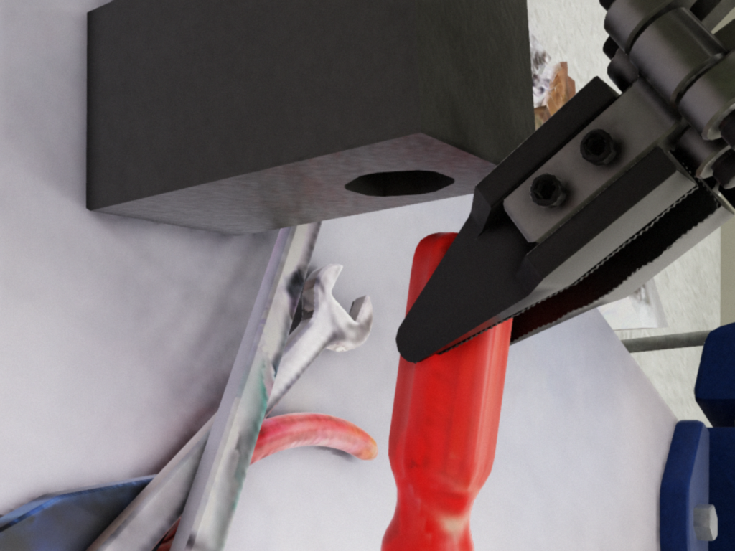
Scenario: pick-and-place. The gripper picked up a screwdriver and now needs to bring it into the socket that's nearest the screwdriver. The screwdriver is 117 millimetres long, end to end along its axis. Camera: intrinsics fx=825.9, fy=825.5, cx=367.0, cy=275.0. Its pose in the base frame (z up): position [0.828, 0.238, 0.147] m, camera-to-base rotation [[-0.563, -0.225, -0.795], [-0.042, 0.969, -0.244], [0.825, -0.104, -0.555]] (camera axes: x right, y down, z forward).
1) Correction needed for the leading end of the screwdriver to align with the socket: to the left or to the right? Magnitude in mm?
Left, 14 mm

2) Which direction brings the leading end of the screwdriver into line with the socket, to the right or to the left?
Left

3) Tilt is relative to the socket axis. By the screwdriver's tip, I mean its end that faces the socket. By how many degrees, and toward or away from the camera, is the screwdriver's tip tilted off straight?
6 degrees, toward the camera.

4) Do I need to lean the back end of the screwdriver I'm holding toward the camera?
Yes.

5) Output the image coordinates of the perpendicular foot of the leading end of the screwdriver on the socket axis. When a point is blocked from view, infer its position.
[401, 241]

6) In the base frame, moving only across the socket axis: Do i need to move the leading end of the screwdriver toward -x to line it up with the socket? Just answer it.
No

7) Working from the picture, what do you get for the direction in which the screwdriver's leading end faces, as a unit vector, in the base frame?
[0.14, -0.97, 0.22]

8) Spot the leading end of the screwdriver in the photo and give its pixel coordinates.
[470, 235]

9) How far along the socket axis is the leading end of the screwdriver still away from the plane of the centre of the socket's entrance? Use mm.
12 mm

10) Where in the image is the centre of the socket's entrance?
[399, 184]

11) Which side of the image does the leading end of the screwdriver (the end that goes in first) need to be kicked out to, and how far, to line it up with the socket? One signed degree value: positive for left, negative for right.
11°

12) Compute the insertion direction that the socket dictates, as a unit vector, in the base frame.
[0.14, -0.99, 0.00]

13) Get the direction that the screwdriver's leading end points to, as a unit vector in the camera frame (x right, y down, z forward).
[0.14, -0.99, 0.00]

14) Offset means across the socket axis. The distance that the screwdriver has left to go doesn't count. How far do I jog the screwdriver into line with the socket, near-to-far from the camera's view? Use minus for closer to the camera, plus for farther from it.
+3 mm

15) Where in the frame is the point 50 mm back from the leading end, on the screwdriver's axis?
[433, 486]

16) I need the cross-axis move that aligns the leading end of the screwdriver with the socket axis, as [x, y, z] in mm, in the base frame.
[3.9, 0.6, -13.4]
